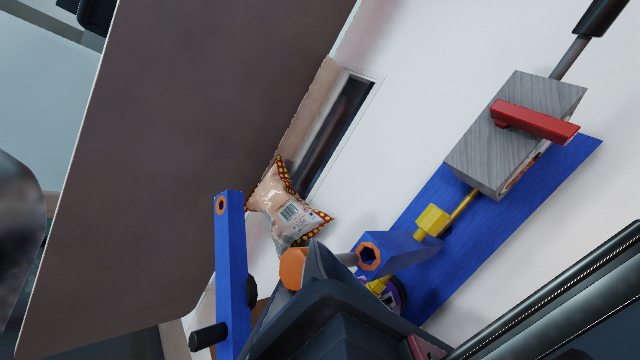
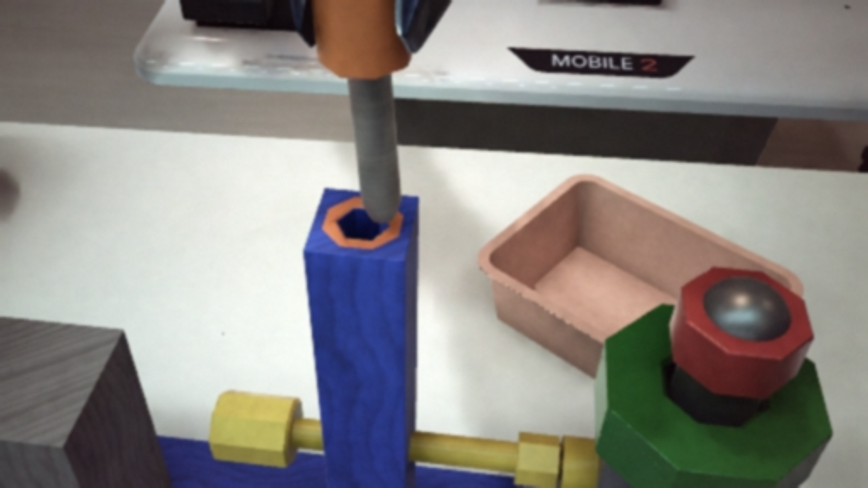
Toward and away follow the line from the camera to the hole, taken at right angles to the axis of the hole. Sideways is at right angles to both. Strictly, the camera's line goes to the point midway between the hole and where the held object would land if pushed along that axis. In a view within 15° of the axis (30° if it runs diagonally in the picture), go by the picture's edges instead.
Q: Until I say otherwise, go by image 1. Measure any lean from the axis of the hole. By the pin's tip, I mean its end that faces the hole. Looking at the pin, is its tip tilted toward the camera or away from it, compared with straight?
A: away
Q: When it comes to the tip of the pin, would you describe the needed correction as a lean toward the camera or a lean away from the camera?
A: Toward
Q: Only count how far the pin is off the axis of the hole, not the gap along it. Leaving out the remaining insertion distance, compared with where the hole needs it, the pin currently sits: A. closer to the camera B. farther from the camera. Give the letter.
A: B
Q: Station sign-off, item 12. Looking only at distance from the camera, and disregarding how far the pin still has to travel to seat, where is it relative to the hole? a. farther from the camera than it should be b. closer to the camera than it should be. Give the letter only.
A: a
